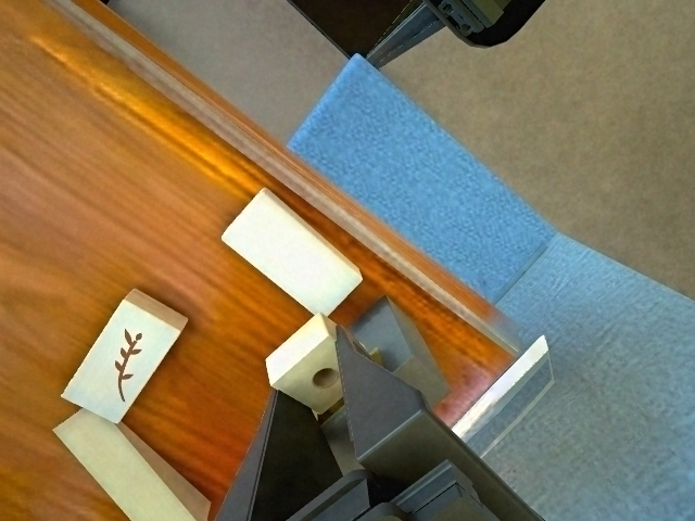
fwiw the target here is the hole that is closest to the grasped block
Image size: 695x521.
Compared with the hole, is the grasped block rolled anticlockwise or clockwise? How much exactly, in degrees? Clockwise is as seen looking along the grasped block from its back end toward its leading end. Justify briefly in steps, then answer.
Across its leading end, its midline runs from (317, 402) to (370, 357)
Matched to the hole, that would run from (317, 402) to (370, 356)
So it's rolled about 1° clockwise
So: 1° clockwise

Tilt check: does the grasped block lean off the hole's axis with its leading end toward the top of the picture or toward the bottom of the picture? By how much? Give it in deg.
6° up

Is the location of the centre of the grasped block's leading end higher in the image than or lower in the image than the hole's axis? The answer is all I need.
higher

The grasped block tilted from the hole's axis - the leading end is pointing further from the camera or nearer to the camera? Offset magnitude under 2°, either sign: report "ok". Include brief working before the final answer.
If it were straight, the grasped block would be seen about 64° from end-on
It's seen about 48° from end-on
Its back end leans 64 - 48 = 16° nearer to the camera, so its leading end points further from the camera
So: further

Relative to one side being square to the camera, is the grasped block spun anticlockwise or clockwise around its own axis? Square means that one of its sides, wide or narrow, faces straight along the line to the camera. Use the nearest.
clockwise

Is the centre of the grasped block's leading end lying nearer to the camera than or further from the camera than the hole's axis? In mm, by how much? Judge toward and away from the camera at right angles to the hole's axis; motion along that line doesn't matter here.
0.0 mm

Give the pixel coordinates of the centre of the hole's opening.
(345, 389)

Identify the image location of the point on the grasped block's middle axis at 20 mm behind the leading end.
(312, 358)

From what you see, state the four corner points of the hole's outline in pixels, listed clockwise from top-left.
(316, 402), (371, 354), (377, 375), (318, 427)

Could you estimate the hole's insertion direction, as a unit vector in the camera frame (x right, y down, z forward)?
[0.68, 0.68, 0.28]

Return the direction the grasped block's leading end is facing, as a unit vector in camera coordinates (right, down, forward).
[0.62, 0.56, 0.55]

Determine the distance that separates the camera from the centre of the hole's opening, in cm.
19.9 cm

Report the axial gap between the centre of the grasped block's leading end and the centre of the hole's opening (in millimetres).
3.5

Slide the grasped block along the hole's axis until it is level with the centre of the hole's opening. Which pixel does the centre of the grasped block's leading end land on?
(349, 385)

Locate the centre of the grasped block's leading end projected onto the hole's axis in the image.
(339, 384)

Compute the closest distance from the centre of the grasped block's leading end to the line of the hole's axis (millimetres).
2.6
